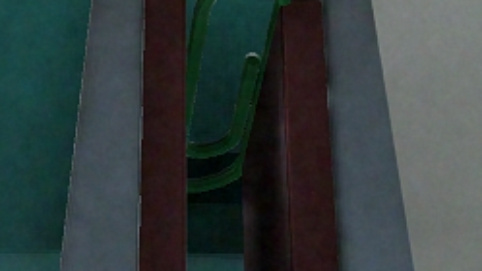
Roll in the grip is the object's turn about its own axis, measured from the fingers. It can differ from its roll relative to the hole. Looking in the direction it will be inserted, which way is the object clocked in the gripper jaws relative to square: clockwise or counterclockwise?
Counterclockwise

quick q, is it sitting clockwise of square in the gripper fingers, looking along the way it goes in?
no

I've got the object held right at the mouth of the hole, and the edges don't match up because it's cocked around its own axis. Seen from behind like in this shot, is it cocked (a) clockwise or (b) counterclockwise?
b

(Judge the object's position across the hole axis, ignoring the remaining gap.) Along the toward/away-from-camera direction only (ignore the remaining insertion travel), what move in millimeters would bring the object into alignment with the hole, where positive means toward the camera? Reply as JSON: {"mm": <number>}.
{"mm": -2}

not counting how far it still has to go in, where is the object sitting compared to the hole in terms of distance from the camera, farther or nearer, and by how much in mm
nearer, 2 mm
